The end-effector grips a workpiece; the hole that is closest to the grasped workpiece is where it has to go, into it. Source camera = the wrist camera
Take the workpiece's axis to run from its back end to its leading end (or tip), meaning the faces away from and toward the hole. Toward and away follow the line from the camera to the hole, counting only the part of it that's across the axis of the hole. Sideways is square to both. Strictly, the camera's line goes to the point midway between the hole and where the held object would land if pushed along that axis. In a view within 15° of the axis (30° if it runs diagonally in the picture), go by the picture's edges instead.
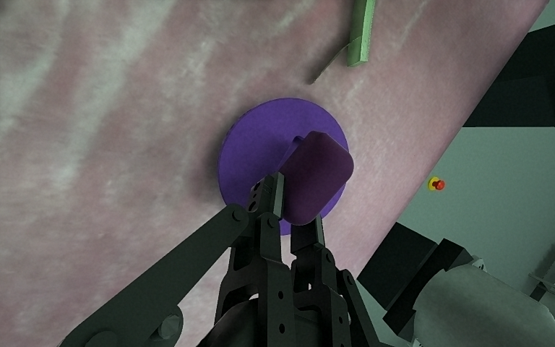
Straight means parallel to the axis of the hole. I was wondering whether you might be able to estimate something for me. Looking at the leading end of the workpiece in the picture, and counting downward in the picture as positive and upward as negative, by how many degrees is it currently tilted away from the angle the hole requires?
-5°
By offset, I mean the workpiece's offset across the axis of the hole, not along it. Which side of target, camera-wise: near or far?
Near.
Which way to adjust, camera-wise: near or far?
Far.
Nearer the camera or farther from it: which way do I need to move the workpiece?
Farther from it.
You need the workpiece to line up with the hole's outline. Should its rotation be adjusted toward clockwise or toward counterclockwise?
It should be adjusted toward counterclockwise.
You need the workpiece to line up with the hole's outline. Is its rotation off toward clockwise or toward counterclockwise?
It's off toward clockwise.
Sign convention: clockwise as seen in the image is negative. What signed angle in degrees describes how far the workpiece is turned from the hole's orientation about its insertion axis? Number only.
-8
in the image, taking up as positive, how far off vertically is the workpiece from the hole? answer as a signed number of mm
+4 mm
